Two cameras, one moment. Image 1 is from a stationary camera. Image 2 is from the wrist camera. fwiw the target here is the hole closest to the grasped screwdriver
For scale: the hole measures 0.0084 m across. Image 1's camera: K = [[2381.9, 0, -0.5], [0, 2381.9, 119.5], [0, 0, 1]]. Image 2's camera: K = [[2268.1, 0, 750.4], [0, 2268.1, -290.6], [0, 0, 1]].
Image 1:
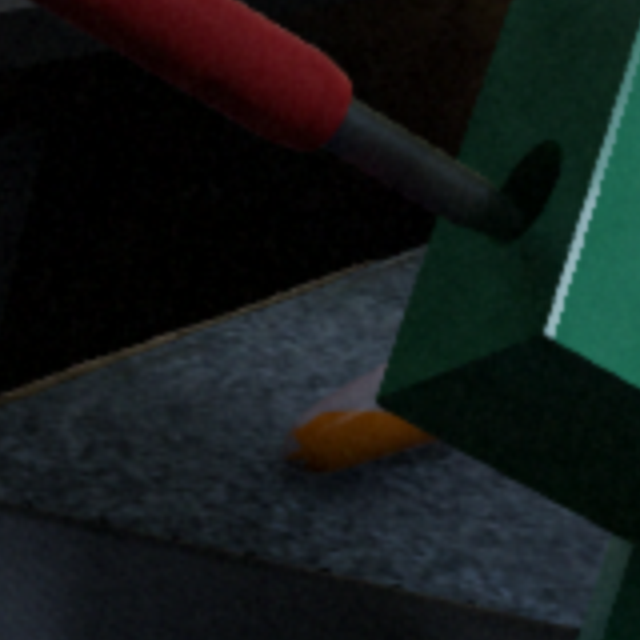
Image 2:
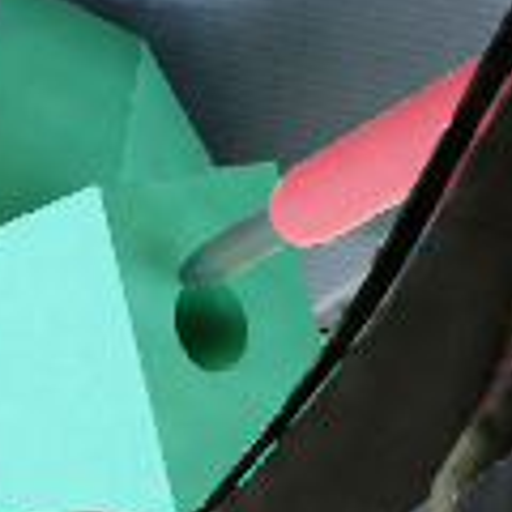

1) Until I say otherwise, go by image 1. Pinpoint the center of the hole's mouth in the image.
(524, 193)

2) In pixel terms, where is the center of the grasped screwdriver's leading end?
(515, 228)

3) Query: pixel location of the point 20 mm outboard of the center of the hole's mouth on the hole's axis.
(278, 53)

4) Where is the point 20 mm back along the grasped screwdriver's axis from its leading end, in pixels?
(282, 88)

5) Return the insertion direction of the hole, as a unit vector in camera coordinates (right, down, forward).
[0.86, 0.47, 0.18]

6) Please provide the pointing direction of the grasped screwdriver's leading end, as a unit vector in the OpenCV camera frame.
[0.82, 0.46, 0.35]

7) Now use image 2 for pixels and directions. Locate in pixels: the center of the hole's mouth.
(211, 324)

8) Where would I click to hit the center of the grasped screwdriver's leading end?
(186, 276)

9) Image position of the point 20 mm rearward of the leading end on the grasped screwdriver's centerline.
(322, 197)

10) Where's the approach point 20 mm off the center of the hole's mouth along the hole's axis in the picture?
(380, 258)

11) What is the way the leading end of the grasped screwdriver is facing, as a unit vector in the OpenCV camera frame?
[-0.69, 0.46, 0.56]

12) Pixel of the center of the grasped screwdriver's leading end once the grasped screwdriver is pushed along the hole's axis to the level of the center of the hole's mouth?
(177, 280)

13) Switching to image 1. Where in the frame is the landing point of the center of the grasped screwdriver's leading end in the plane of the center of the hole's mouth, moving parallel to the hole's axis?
(529, 236)

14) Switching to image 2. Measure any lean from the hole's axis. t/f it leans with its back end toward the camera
true

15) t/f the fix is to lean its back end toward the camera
false

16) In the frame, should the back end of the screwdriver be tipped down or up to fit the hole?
down

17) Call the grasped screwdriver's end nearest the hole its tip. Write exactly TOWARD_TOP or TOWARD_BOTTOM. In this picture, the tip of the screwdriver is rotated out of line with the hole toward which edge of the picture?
TOWARD_BOTTOM

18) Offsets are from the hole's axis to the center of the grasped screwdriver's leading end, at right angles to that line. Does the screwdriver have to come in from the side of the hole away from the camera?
No

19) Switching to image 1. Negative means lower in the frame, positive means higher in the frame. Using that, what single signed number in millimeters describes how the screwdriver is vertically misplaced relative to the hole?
-2.4 mm
